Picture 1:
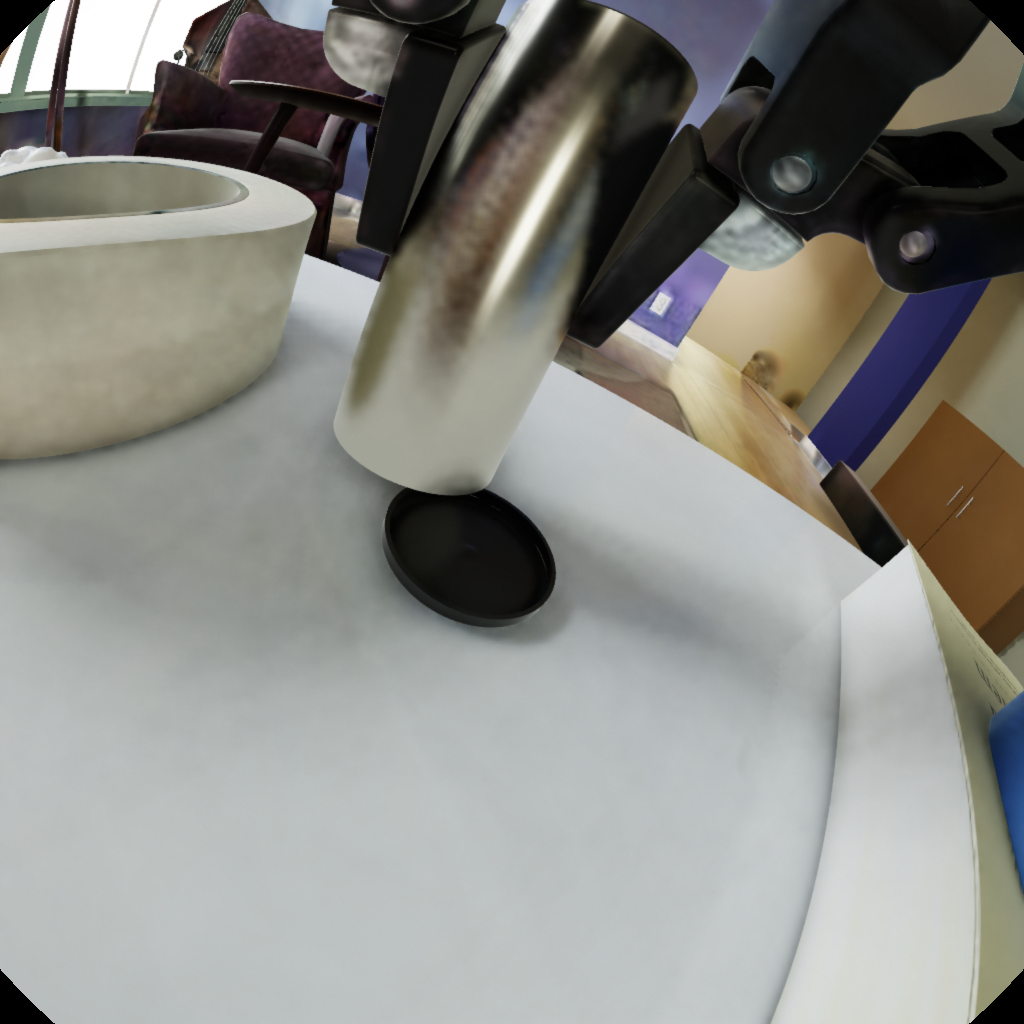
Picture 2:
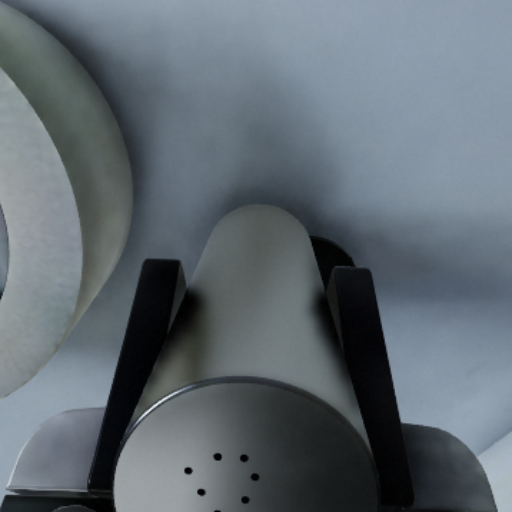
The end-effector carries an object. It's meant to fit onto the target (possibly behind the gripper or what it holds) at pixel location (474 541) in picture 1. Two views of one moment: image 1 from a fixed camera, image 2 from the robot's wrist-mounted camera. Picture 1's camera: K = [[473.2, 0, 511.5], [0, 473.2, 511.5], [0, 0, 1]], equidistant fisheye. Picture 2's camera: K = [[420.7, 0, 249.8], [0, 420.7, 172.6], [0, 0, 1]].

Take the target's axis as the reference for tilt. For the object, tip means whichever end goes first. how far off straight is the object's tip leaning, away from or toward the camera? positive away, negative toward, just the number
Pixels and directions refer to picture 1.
-6°
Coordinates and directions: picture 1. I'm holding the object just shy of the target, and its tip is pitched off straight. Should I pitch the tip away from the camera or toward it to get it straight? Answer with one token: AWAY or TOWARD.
AWAY
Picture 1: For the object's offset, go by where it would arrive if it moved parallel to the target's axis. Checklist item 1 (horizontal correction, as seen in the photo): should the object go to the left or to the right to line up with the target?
Right
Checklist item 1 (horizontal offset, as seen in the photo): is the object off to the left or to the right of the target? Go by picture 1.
Left
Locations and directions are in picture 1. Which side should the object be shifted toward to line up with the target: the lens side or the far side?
the lens side
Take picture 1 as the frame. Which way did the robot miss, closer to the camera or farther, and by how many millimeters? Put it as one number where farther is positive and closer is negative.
+11.1 mm
